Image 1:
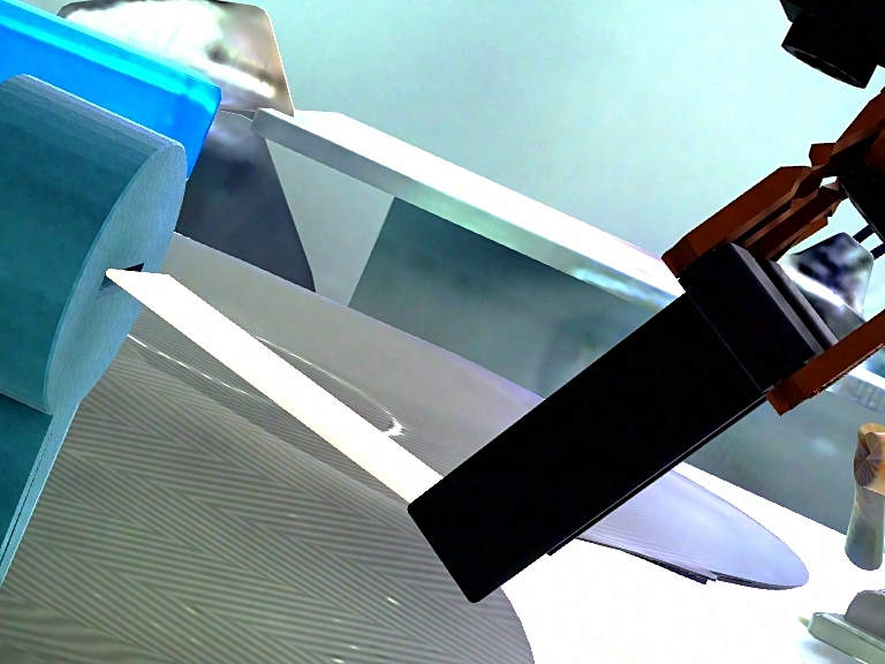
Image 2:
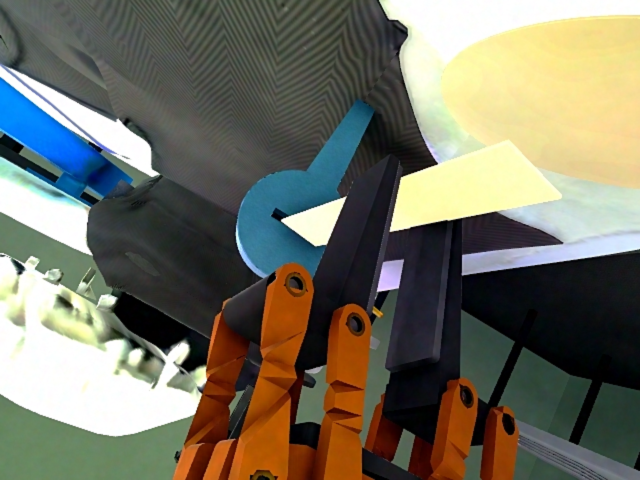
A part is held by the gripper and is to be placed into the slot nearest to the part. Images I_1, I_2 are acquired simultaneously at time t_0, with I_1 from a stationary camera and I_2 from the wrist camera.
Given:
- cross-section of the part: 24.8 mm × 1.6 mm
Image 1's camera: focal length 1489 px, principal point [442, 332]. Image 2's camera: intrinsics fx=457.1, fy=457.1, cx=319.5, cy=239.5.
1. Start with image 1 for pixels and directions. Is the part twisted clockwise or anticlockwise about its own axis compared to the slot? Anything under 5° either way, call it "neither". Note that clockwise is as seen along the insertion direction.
neither
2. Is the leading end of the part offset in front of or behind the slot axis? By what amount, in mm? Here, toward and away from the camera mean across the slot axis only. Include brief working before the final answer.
Image 1: leading end at [137, 274], slot at [120, 280]
Image 2: leading end at [299, 232], slot at [295, 225]
Let g be the gap along the axis, d the offset away from image 1's camera, and s the offset downward in image 1
s ≈ -2.6 mm
In image 1 it looks 2.5 mm out along the axis: 0.97 g + 0.23 d = 2.5
In image 2 it looks 4.5 mm across the axis (right is positive): -1.0 d - 0.03 s = 4.5
Solving: g = 3.6 mm, d = -4.4 mm
Answer: 4.4 mm in front
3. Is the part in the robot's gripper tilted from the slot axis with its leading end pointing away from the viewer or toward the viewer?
away
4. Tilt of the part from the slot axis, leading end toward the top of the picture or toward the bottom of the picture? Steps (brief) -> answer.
Leading end at [137, 274]
50 mm back along its center line: [319, 409]
If it were straight, that would be at [352, 371]
The difference has a component of 47.5 px toward the bottom of the picture
At about 4.86 px/mm, that's 47.5 / 4.86 = 9.8 mm
Its tail end leans asin(9.8 / 50) = 11° that way, so its leading end points toward the top of the picture
Answer: up
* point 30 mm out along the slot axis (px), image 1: [248, 338]
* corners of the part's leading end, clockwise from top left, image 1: [108, 268], [167, 274], [163, 280], [104, 274]
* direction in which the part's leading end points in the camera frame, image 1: [-0.79, -0.56, 0.26]
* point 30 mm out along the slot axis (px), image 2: [304, 215]
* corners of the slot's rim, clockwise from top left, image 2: [275, 207], [319, 234], [314, 242], [270, 215]
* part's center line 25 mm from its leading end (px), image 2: [321, 227]
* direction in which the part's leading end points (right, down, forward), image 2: [-0.48, 0.10, 0.87]
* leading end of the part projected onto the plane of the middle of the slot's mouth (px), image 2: [298, 233]
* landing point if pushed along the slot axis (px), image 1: [121, 267]
